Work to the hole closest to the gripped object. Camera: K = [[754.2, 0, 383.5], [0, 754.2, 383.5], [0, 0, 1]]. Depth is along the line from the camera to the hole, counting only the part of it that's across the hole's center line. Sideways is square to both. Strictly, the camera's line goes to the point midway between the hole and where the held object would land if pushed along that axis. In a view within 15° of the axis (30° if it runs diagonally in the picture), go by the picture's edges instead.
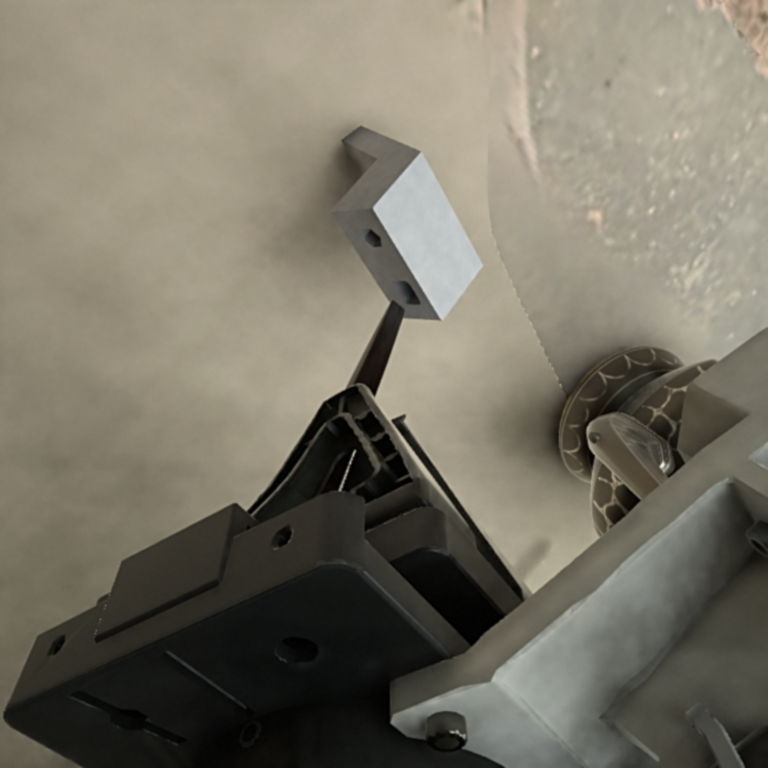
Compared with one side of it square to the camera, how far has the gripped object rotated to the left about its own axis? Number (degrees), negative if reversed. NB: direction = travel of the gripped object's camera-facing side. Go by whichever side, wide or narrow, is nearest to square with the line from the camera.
-22

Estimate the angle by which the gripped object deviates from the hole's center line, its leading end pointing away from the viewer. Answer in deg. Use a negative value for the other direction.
13
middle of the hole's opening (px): (406, 292)

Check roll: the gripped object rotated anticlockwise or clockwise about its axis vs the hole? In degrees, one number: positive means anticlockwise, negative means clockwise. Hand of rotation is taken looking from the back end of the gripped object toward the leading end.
21

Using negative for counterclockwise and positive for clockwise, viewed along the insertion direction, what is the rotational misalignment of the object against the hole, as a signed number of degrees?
-21°
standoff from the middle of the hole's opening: 4 mm

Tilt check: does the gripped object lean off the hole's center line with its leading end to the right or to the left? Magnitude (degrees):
11° left

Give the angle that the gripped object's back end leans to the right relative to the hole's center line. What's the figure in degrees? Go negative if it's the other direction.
11
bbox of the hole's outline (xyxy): [390, 280, 422, 305]
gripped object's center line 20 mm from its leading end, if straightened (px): (362, 350)

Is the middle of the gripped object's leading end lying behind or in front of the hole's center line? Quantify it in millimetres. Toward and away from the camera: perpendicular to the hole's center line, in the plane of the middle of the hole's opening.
3 mm behind
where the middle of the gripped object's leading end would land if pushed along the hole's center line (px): (404, 297)

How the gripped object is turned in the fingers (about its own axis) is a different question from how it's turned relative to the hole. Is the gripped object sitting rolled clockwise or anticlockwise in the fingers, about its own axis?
anticlockwise
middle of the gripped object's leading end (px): (398, 305)
